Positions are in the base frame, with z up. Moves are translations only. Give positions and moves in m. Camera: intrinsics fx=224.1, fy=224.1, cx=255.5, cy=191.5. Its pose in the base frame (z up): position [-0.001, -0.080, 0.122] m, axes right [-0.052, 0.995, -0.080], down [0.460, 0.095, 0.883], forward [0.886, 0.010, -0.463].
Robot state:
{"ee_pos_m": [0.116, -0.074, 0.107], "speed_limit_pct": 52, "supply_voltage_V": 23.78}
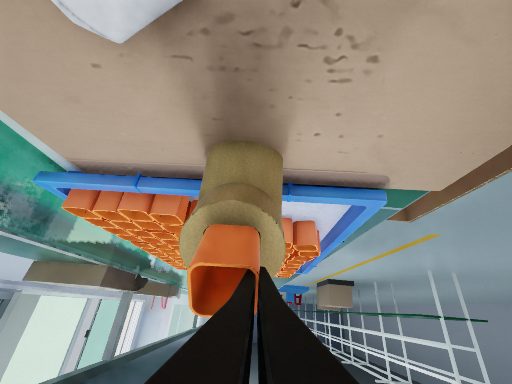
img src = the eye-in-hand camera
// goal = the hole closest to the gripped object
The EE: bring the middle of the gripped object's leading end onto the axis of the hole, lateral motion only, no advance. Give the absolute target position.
[0.120, -0.074, 0.111]
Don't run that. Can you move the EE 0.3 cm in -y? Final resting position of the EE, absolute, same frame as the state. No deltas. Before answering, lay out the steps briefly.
Now at [0.116, -0.074, 0.107]
Move by [0.000, -0.003, 0.000]
x: 0.116 + 0.000 = 0.116
y: -0.074 - 0.003 = -0.077
z: 0.107 + 0.000 = 0.107
=> [0.116, -0.077, 0.107]
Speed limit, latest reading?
52%
